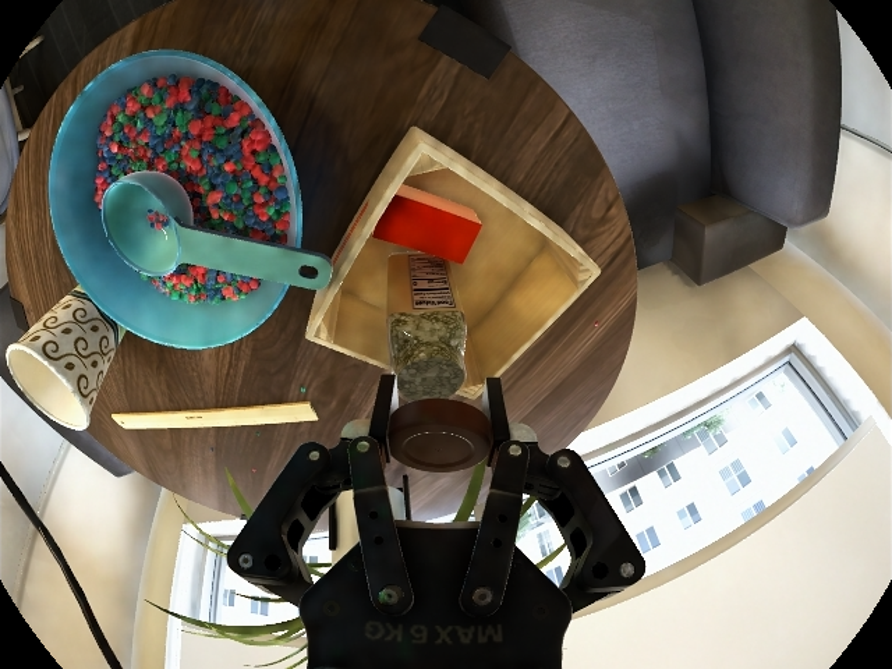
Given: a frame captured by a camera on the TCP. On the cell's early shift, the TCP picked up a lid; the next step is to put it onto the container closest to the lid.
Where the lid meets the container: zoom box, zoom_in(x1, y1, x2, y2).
zoom_in(340, 300, 510, 470)
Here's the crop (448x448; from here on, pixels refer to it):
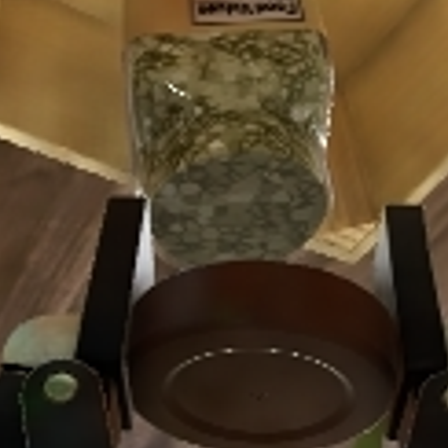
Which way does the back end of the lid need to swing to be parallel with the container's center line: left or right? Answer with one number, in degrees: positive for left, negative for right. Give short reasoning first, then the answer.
Leading end at (261, 339)
10 mm back along its center line: (258, 390)
If it were straight, that would be at (269, 389)
The difference has a component of 10.5 px left
At about 6.24 px/mm, that's 10.5 / 6.24 = 1.7 mm
Its back end leans asin(1.7 / 10) = 10° that way, so its leading end points right
So: -10
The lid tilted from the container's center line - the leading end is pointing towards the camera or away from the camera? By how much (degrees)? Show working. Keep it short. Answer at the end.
Leading end at (261, 339)
10 mm back along its center line: (258, 390)
If it were straight, that would be at (269, 389)
The difference has a component of 0.0 px towards the camera
At about 3.11 px/mm, that's 0.0 / 3.11 = 0.0 mm
Its back end leans asin(0.0 / 10) = 0° that way
So: 0°
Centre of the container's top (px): (238, 220)
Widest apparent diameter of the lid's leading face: 269 px
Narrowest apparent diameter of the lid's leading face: 146 px
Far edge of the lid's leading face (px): (271, 404)
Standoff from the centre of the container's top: 28.6 mm
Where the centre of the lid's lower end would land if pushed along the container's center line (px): (242, 213)
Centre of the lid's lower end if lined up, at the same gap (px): (257, 345)
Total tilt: 10°
